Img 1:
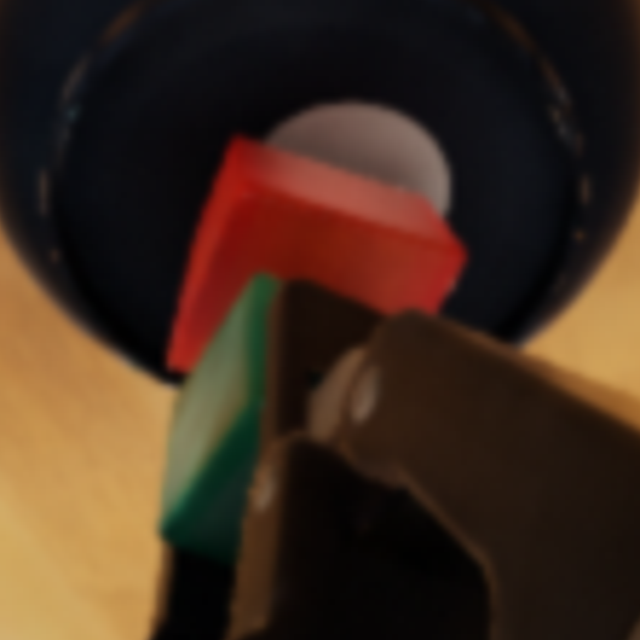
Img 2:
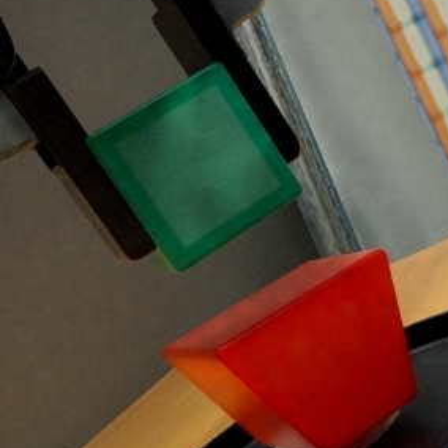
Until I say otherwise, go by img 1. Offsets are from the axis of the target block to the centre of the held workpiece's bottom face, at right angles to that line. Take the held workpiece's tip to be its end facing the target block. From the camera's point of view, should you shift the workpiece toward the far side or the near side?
The far side
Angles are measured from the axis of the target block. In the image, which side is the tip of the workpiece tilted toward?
Left
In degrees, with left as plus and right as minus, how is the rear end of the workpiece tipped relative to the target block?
-2°
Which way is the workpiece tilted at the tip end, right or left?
Left
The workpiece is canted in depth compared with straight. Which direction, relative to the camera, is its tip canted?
Away from the camera
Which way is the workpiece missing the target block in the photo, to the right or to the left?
It's missing it to the left.
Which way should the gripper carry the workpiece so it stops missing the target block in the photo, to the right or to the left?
It should carry it to the right.
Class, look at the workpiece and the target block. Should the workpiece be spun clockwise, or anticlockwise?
anticlockwise
